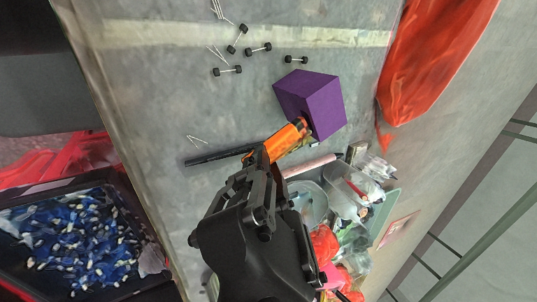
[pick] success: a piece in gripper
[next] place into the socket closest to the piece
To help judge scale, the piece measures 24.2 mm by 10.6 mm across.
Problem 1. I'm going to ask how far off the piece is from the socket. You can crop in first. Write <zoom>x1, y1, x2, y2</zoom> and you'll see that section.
<zoom>250, 70, 350, 170</zoom>
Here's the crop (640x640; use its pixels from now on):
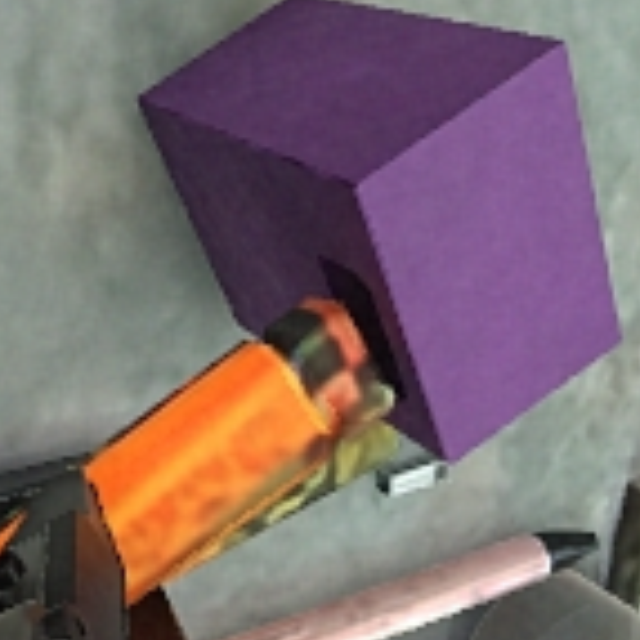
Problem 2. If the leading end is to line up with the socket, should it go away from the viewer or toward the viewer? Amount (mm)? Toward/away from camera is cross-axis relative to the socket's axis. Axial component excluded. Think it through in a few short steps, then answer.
Leading end at (360, 347), socket at (364, 331)
Gap along the axis ≈ 2.5 mm
Pushed straight in, it lands at (371, 339)
Its miss has a component of 1.5 px toward the viewer
Scale that way ≈ 2.05 px/mm
Offset = 1.5 / 2.05 = 0.7 mm
Answer: Away, 0.7 mm
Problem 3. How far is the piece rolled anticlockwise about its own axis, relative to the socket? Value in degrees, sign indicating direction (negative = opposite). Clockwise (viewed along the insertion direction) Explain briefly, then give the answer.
Across its leading end, its midline runs from (329, 294) to (389, 398)
Matched to the socket, that would run from (339, 298) to (379, 393)
So it's rolled about 18° anticlockwise
Answer: 18
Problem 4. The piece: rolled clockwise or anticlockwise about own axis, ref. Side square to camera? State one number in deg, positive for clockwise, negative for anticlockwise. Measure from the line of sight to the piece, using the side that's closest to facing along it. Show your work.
Across its leading end, its midline runs from (329, 294) to (389, 398)
Square to the camera, that would run from (322, 296) to (398, 398)
So it's rolled about 20° clockwise
Answer: 20
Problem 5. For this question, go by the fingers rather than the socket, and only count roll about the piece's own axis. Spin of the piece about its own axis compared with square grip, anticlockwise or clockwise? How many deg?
Anticlockwise, 9 deg
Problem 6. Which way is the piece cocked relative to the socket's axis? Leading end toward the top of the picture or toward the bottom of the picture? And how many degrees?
Up, 1 deg
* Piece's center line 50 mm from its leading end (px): (129, 519)
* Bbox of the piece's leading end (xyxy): [319, 293, 397, 399]
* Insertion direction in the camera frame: [0.81, -0.58, 0.08]
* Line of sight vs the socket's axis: 70 deg
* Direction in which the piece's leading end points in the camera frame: [0.80, -0.60, 0.04]
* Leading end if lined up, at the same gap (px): (352, 339)
